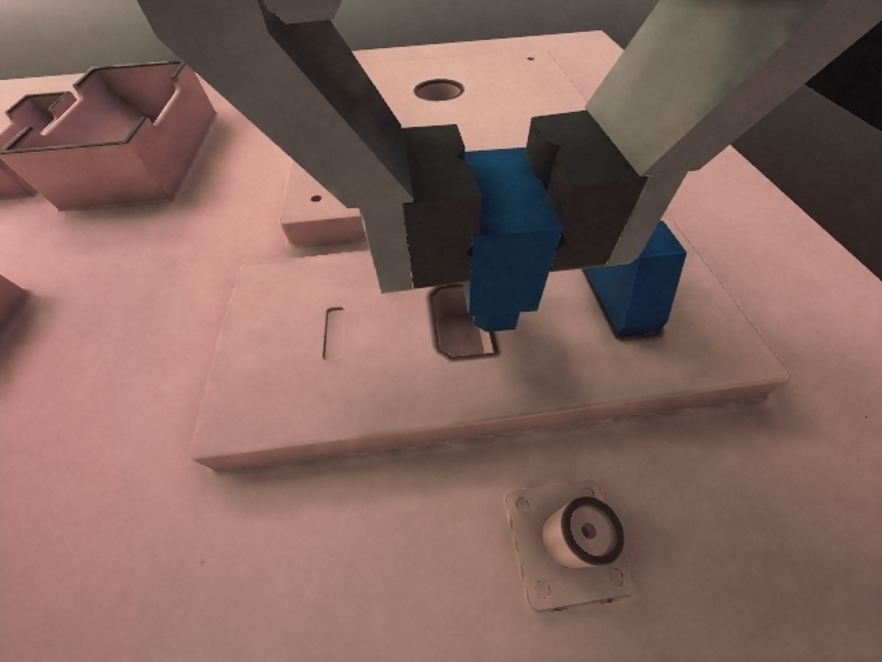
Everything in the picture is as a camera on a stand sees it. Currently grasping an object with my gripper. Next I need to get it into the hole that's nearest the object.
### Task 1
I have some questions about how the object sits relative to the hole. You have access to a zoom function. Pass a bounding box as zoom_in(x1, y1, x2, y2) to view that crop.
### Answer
zoom_in(390, 130, 680, 420)
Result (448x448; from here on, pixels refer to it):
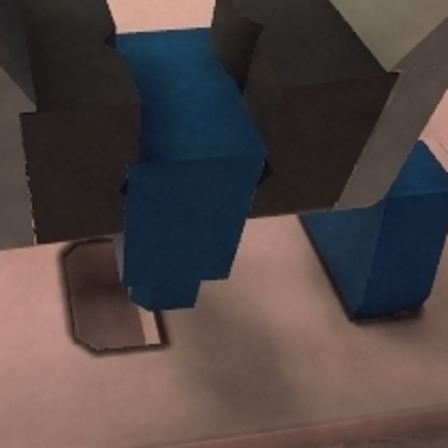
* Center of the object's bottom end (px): [152, 260]
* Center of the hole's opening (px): [108, 289]
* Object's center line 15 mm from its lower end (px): [163, 172]
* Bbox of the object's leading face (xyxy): [117, 214, 194, 311]
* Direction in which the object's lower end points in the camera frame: [0.02, 0.58, 0.81]
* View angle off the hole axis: 37°
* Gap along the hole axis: 7.6 mm
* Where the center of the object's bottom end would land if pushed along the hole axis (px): [148, 294]
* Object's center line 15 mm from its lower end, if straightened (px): [162, 173]
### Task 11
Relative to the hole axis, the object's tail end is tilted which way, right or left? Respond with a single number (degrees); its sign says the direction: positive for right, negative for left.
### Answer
0
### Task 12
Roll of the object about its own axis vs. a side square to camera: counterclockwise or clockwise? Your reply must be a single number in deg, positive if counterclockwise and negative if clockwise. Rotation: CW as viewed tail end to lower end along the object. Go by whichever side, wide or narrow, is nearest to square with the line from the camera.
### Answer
15
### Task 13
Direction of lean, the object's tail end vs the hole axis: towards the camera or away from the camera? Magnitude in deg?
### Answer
1° away
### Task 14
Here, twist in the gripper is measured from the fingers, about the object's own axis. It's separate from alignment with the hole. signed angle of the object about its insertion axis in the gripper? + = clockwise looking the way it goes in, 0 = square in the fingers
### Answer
+3°
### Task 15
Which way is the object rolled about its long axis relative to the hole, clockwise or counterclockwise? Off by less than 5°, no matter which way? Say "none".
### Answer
none
